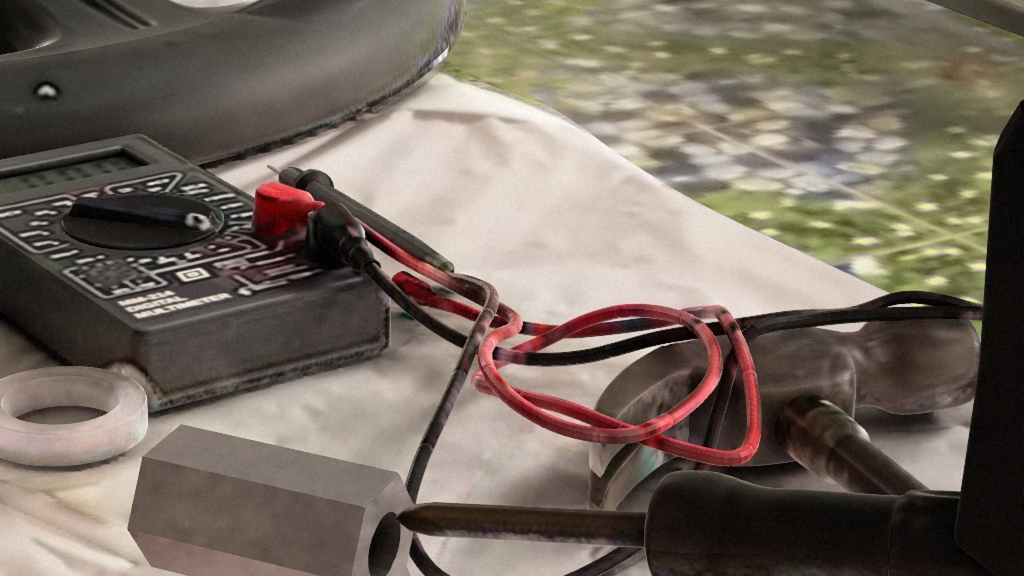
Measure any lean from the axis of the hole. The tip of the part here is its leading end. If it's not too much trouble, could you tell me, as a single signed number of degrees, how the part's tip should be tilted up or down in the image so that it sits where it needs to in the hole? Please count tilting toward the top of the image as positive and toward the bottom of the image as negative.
+8°
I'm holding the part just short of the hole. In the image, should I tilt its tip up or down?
Up
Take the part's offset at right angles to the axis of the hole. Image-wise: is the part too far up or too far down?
Too far up
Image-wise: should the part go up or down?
Down
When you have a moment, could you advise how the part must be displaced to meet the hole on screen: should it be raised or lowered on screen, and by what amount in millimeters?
Lowered, 5.5 mm
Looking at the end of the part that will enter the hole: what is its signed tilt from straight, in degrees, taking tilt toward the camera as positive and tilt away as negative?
-5°
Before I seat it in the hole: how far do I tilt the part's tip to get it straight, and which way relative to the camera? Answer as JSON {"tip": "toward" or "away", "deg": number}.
{"tip": "toward", "deg": 5}
